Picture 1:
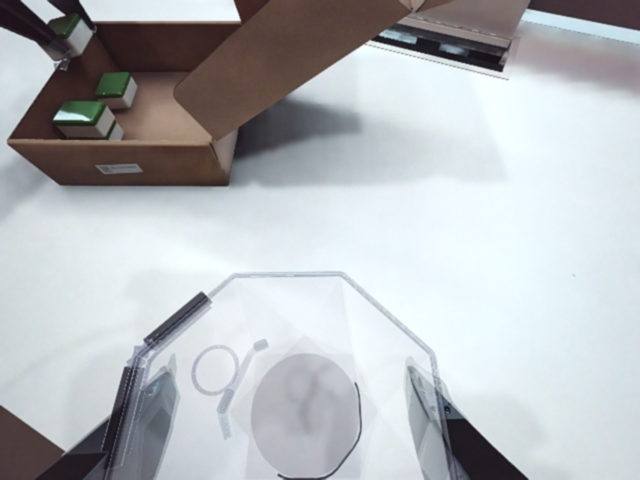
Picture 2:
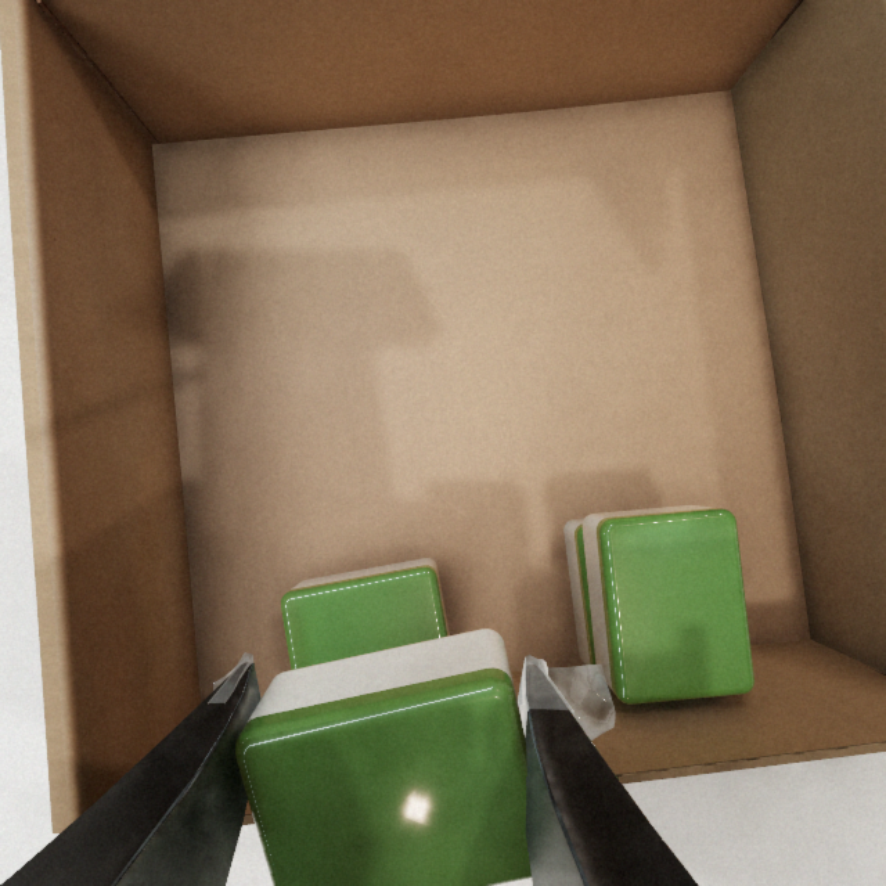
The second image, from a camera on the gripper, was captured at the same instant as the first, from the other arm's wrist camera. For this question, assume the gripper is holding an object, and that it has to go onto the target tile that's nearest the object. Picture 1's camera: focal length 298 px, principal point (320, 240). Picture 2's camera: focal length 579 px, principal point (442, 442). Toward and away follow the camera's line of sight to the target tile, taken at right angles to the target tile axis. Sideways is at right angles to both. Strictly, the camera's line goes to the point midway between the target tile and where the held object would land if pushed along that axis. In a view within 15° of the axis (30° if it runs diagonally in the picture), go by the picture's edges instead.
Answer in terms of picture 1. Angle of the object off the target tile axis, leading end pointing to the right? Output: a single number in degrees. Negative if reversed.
6

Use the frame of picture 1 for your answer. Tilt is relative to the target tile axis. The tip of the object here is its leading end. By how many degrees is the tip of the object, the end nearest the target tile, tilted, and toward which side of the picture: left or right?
6° to the right

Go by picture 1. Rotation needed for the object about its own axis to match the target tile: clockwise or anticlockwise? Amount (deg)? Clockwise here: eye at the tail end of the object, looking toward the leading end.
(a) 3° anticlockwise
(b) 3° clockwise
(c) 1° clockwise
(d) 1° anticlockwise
b

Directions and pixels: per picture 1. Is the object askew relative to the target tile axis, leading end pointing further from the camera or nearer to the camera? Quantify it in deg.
Nearer, 7°

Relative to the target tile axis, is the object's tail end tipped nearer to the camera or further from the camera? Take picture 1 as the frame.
Further

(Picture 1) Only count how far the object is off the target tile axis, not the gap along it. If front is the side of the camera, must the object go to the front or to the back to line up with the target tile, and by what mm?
To the back, 8 mm.

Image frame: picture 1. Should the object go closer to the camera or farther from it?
Farther

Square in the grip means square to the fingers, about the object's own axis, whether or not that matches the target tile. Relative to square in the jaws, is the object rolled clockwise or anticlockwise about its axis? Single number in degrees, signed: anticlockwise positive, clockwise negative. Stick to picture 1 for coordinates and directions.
13

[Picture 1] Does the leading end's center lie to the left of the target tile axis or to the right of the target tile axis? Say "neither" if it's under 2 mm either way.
Left

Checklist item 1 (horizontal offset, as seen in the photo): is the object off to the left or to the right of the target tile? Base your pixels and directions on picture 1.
Left

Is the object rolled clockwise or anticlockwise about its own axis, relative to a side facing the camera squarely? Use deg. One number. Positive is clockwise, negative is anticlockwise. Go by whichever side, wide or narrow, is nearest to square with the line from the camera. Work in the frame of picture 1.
35
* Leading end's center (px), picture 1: (75, 48)
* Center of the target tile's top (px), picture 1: (111, 82)
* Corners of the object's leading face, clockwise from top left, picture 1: (68, 41), (94, 34), (82, 55), (54, 63)
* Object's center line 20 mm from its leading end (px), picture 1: (57, 27)
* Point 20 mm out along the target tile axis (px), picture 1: (100, 66)
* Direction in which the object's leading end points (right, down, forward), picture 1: [0.17, 0.49, 0.85]
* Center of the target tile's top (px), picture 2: (366, 641)
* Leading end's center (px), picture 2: (404, 726)
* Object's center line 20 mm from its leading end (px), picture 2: (394, 803)
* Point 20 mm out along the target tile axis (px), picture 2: (355, 665)
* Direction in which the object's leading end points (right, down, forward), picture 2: [0.01, -0.11, 0.99]
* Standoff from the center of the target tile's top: 48 mm
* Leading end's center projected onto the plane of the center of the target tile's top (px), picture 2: (415, 650)
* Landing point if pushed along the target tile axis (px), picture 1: (104, 89)

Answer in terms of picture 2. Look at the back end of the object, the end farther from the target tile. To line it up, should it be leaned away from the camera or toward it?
Toward it

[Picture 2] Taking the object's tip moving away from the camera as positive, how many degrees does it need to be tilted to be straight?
9°
